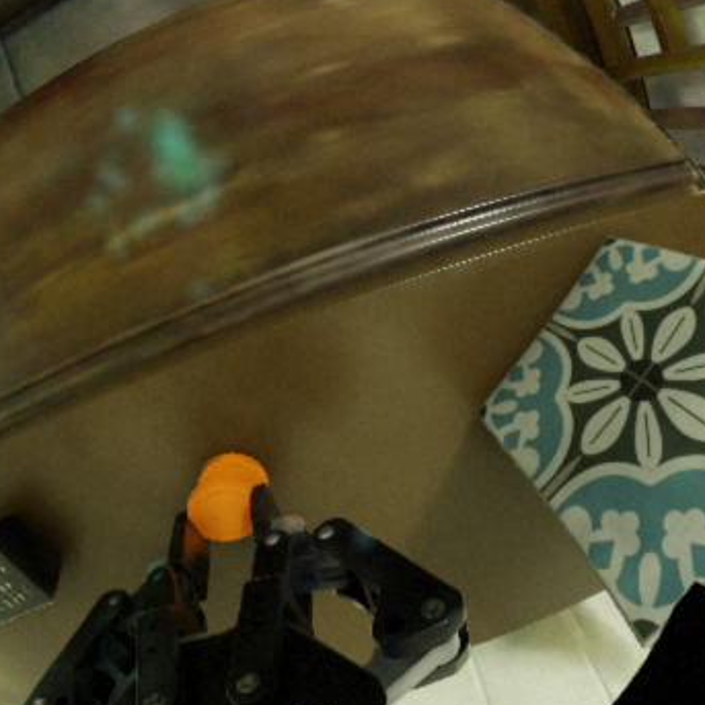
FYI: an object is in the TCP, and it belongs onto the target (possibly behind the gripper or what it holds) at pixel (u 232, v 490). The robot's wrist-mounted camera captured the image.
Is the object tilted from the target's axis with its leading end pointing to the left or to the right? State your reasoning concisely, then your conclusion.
Leading end at (224, 505)
10 mm back along its center line: (225, 521)
If it were straight, that would be at (222, 520)
The difference has a component of 3.4 px to the right
At about 2.42 px/mm, that's 3.4 / 2.42 = 1.4 mm
Its back end leans asin(1.4 / 10) = 8° that way, so its leading end points to the left
Answer: Left

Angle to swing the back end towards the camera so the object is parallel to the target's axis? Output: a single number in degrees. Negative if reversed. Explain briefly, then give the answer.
If it were straight, the object would be seen about 38° from end-on
It's seen about 42° from end-on
Its back end leans 42 - 38 = 4° further from the camera, so its leading end points nearer to the camera
Answer: +4
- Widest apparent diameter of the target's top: 70 px
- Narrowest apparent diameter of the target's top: 56 px
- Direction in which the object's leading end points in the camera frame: [-0.12, -0.49, 0.86]
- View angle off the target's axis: 36°
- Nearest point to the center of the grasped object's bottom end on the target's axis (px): (230, 506)
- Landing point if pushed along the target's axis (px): (227, 489)
